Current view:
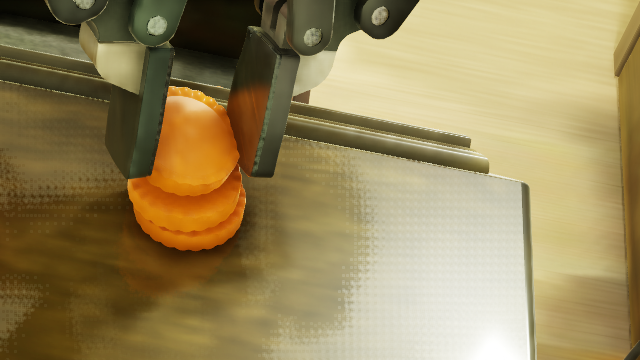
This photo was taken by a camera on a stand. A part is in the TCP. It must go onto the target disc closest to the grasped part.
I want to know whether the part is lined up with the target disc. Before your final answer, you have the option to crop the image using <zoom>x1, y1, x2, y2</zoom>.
<zoom>50, 10, 290, 250</zoom>
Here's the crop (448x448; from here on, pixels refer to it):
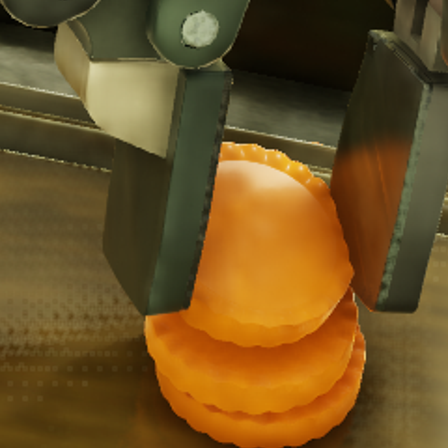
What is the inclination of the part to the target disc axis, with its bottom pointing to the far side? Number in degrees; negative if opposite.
9
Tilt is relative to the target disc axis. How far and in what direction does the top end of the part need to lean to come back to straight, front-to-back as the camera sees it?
9° away from the camera
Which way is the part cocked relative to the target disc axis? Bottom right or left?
Left
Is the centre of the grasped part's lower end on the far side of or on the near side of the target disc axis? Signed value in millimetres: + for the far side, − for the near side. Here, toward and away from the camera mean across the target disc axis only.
2.9
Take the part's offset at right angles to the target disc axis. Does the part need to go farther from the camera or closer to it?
Closer to the camera, by 2.9 mm.
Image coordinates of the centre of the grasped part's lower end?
x=241, y=255
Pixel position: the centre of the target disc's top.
x=253, y=305
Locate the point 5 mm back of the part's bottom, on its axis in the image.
x=251, y=238
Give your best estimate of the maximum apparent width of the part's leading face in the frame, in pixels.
213
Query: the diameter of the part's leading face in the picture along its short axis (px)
169
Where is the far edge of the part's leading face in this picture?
x=256, y=172
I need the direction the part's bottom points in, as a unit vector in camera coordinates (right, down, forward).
[-0.41, 0.49, 0.77]
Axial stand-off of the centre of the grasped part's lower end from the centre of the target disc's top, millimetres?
7.4 mm
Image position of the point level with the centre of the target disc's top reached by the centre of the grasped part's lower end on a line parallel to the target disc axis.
x=236, y=288
